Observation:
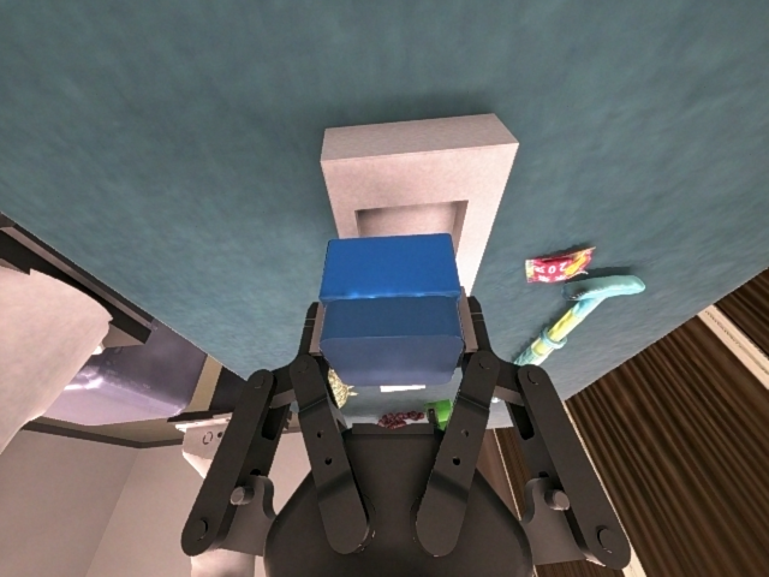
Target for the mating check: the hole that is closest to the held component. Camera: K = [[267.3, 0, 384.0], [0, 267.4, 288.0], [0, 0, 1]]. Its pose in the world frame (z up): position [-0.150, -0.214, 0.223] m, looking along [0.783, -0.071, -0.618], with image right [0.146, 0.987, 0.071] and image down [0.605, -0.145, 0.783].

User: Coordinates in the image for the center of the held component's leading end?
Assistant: [392, 275]
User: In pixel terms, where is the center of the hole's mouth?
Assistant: [410, 247]
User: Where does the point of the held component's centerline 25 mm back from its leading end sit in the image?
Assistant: [392, 310]
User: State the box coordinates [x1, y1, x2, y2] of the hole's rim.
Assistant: [354, 199, 468, 282]
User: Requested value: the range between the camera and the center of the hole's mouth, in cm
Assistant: 18.9 cm
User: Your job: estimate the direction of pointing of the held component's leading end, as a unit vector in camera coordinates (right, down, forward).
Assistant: [0.01, -0.80, 0.61]
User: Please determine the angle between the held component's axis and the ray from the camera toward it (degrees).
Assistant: 50
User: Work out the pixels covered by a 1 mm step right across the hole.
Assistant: 1.4
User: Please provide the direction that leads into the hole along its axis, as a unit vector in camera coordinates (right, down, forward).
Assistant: [-0.07, -0.78, 0.62]
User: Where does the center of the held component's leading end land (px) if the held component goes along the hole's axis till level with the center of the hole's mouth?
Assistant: [388, 242]
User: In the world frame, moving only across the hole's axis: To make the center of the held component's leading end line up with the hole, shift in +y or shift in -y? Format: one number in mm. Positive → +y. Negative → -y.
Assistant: 14
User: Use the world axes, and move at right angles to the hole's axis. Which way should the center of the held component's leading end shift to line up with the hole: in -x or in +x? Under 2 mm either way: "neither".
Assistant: +x
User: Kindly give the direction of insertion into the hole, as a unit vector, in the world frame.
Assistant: [0.00, 0.00, -1.00]
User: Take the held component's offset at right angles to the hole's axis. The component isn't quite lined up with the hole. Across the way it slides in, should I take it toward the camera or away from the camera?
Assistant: away
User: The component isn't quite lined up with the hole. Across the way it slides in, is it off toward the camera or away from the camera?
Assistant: toward
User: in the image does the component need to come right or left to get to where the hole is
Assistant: right
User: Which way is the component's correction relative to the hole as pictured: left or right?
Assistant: Right
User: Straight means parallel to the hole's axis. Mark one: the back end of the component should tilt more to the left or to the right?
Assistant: right
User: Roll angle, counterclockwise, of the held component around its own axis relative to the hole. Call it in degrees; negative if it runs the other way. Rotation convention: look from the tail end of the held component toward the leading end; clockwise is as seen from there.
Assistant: 1
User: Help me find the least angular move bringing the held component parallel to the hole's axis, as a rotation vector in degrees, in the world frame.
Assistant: [-5, 0, 0]
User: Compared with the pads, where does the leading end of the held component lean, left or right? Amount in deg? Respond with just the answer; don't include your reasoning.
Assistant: 0°
